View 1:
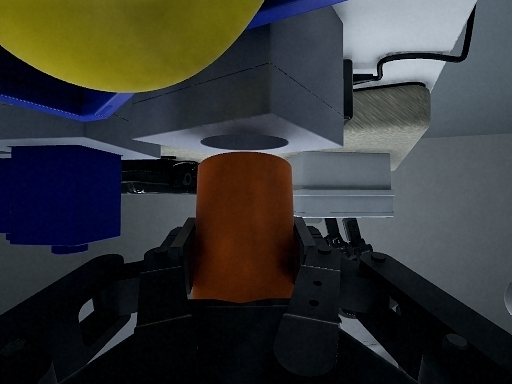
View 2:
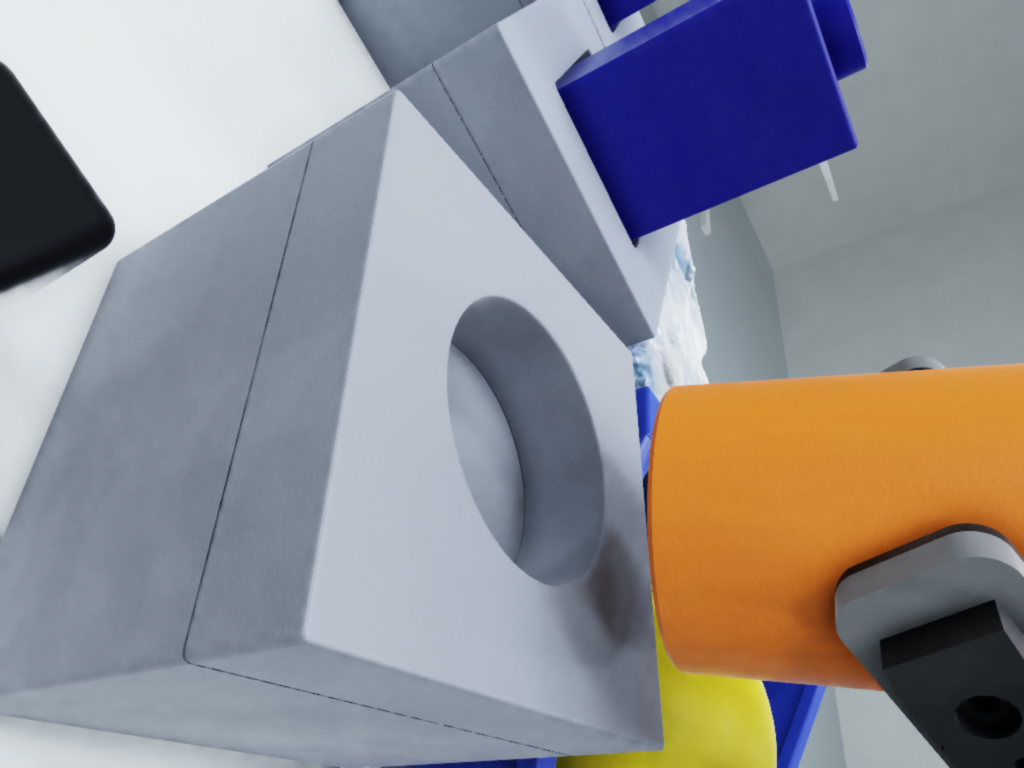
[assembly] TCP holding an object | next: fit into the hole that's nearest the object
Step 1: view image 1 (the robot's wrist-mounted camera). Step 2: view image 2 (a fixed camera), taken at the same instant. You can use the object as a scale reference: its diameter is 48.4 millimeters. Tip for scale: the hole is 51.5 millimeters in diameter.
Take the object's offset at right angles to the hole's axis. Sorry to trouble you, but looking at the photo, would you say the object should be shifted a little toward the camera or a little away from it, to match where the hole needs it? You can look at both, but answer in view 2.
toward

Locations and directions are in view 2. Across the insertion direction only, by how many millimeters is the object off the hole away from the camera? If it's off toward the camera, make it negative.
+10 mm

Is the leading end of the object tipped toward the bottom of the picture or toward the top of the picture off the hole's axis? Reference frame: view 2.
up

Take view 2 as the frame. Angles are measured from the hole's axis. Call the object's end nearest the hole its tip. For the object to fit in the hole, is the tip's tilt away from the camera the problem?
No

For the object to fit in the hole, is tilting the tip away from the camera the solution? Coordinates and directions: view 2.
Yes

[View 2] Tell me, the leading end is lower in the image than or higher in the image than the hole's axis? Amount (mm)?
21 mm lower

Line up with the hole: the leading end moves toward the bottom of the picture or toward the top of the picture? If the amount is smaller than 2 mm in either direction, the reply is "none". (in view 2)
up
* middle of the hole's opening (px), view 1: (244, 143)
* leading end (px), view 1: (245, 169)
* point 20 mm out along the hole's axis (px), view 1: (244, 176)
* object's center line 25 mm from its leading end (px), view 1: (245, 216)
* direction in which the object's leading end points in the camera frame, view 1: [-0.01, -0.97, 0.26]
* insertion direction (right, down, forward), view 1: [0.00, -1.00, 0.02]
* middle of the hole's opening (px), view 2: (538, 435)
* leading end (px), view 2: (680, 524)
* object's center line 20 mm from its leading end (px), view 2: (803, 525)
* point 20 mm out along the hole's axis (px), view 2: (641, 404)
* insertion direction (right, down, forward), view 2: [-0.84, 0.28, 0.47]
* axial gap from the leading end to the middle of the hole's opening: 18 mm
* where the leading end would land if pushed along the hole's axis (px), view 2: (590, 543)
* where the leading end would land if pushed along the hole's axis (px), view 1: (245, 135)
